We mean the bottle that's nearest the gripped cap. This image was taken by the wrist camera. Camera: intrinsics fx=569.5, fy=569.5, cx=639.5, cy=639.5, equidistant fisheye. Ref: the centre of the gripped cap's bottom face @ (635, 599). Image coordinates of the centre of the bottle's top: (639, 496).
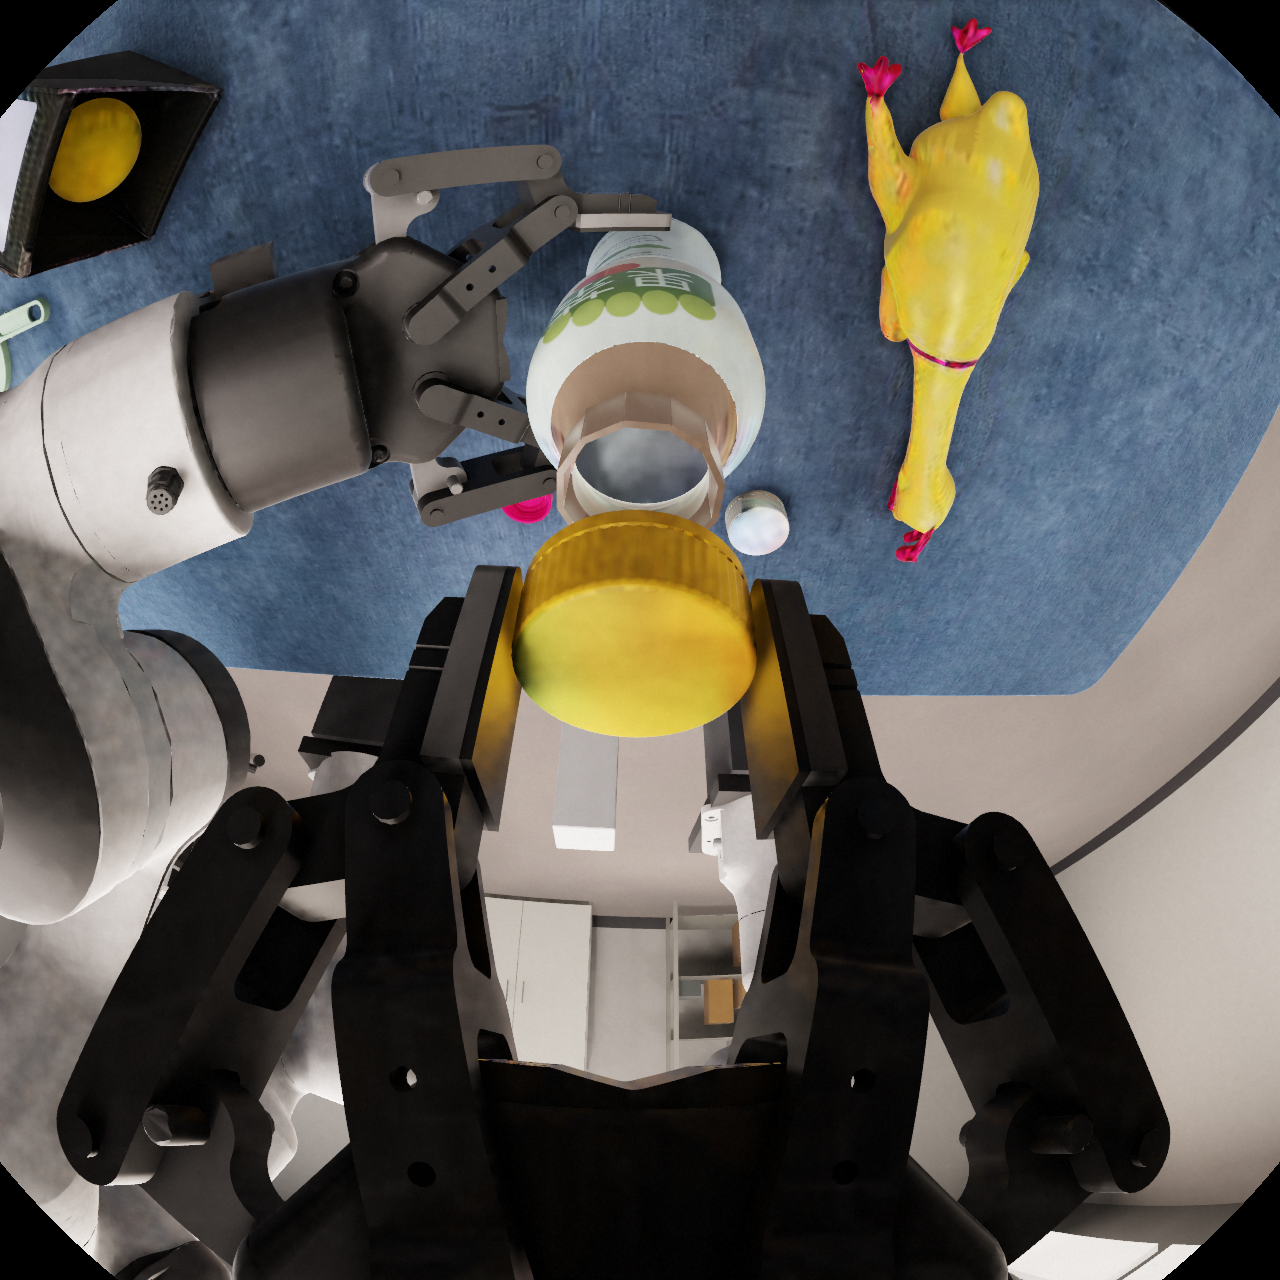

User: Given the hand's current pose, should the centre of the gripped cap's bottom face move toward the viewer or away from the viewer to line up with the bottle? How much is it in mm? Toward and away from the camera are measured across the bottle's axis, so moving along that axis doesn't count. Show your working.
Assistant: Leading end at (635, 599), bottle at (639, 496)
Gap along the axis ≈ 22.7 mm
Pushed straight on, it lands at (637, 522)
Its miss has a component of 25.9 px away from the viewer
Scale that way ≈ 4.04 px/mm
Offset = 25.9 / 4.04 = 6.4 mm
Answer: toward, 6.4 mm

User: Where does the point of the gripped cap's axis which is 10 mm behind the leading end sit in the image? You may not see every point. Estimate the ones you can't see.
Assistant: (634, 642)

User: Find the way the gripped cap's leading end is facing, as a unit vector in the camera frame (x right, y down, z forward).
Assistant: [0.01, -0.75, 0.66]

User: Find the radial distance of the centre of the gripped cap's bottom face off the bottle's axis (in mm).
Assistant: 6.4 mm
